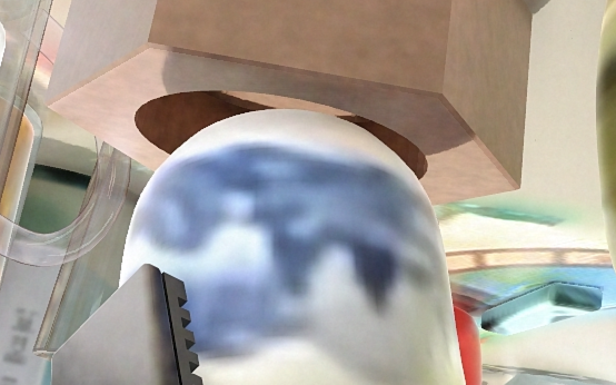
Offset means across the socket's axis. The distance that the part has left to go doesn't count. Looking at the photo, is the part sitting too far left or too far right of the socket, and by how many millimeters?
Too far right, 1.5 mm
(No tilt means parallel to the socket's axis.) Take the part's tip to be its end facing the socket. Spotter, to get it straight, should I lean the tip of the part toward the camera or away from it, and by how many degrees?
Toward the camera, 17°
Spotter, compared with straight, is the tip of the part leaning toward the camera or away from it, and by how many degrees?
Away from the camera, 17°
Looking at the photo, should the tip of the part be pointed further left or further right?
It should be pointed further right.
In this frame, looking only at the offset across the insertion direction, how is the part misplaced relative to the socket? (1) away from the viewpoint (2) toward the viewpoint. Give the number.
2
